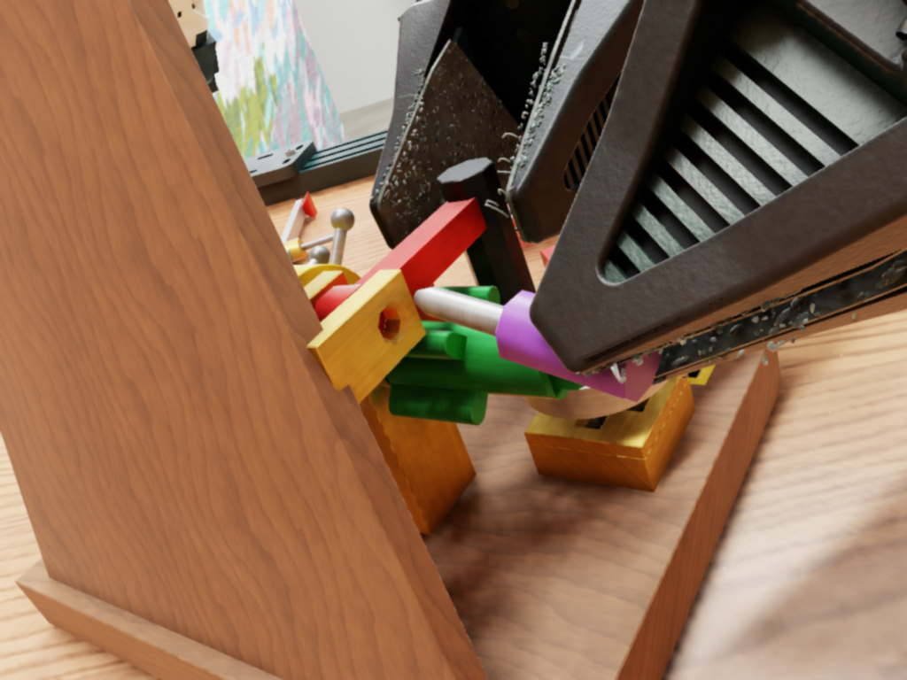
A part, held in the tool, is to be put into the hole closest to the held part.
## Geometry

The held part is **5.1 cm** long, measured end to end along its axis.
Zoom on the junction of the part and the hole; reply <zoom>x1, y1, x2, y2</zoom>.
<zoom>330, 190, 530, 390</zoom>
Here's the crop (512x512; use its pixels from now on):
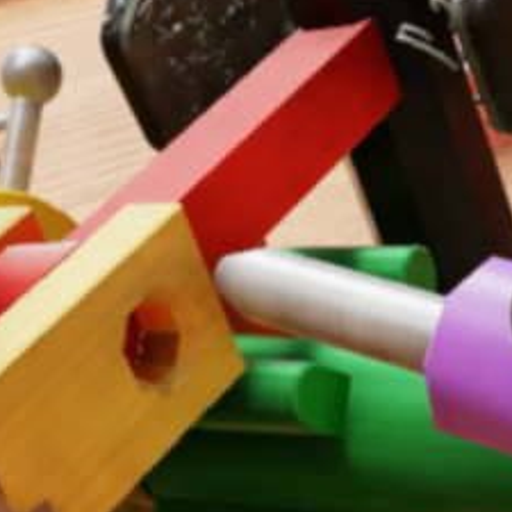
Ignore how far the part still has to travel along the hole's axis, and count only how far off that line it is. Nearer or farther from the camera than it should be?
farther
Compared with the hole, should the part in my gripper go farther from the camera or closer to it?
It should go closer to the camera.
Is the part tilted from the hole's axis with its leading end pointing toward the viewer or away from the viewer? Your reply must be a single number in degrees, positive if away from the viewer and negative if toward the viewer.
+2
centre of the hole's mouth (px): (161, 341)
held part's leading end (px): (224, 273)
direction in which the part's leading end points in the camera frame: [-0.76, -0.25, 0.60]
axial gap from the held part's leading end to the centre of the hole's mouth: 3 mm
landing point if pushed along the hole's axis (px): (198, 273)
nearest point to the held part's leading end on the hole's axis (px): (186, 341)
